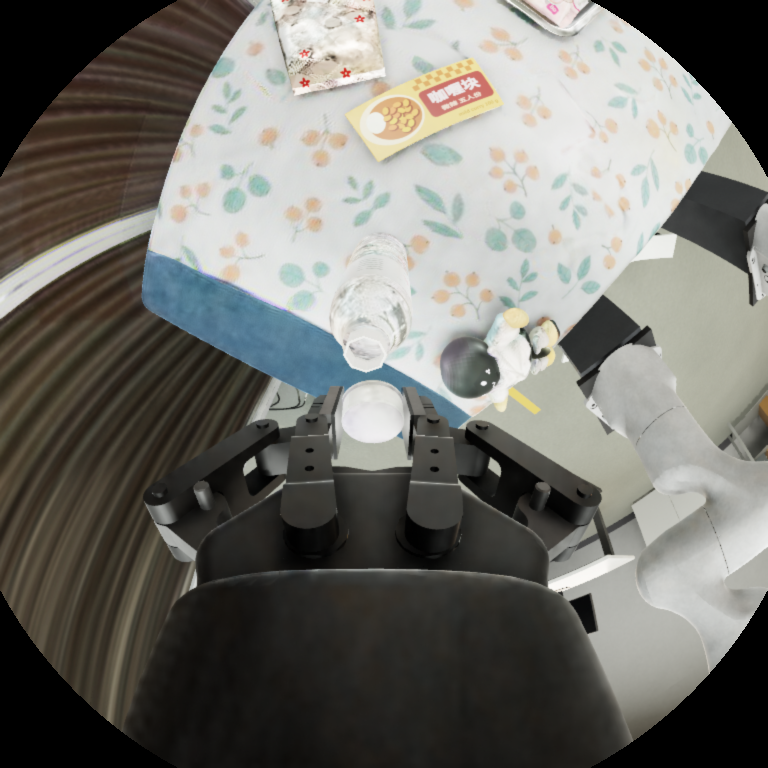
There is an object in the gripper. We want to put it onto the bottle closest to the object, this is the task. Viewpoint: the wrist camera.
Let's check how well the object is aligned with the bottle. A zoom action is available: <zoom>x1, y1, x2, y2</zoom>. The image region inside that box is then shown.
<zoom>290, 290, 450, 450</zoom>
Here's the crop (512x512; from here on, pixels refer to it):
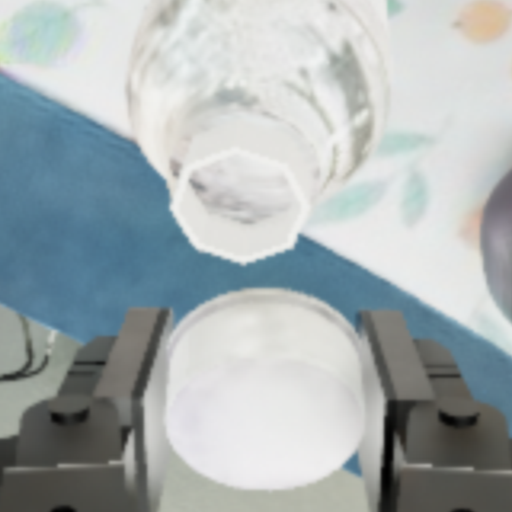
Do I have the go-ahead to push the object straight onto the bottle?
No. Tilt the object's rear end 3° left, pivoting on its leading end. Move the object 7 mm left and 5 mm toward the camera. Then guide it straight on.
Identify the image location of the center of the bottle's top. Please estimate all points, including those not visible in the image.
[239, 207]
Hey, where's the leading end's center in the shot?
[264, 364]
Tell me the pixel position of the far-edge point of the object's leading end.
[255, 431]
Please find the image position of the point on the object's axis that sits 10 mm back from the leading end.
[264, 410]
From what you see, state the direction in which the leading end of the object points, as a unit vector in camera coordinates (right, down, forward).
[-0.03, -0.64, 0.77]
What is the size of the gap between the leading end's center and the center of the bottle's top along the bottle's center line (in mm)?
35 mm
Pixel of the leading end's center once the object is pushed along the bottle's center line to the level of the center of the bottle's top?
[276, 233]
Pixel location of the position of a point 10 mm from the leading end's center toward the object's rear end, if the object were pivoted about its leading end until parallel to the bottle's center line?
[260, 410]
